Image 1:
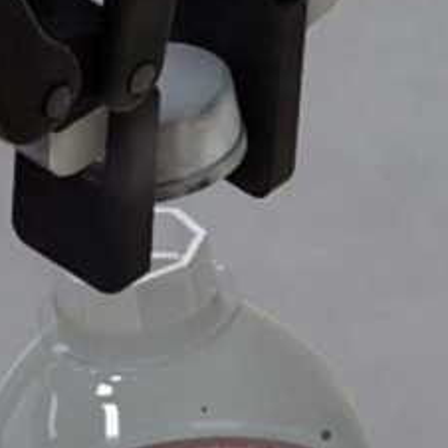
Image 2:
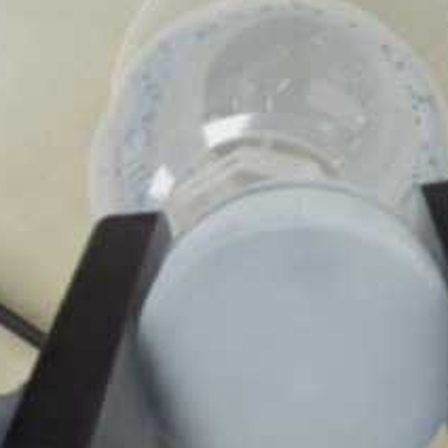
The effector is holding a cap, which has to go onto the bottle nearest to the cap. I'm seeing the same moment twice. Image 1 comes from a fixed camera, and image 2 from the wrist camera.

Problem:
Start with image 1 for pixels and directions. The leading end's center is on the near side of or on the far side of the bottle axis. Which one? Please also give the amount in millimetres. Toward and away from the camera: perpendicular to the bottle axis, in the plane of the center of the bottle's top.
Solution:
far side, 1.0 mm
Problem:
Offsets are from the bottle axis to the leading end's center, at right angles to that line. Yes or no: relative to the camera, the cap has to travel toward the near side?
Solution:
Yes
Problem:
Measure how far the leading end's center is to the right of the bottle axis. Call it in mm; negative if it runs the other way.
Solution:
5.5
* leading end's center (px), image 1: (150, 156)
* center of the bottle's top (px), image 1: (127, 245)
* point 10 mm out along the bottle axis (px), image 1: (117, 187)
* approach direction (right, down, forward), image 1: [0.12, 0.85, 0.52]
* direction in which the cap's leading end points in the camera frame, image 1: [0.12, 0.85, 0.51]
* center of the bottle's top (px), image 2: (256, 256)
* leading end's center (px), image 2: (299, 320)
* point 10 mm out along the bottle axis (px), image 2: (248, 285)
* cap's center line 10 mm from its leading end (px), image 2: (298, 362)
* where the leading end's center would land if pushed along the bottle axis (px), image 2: (301, 276)
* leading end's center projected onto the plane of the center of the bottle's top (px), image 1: (164, 235)
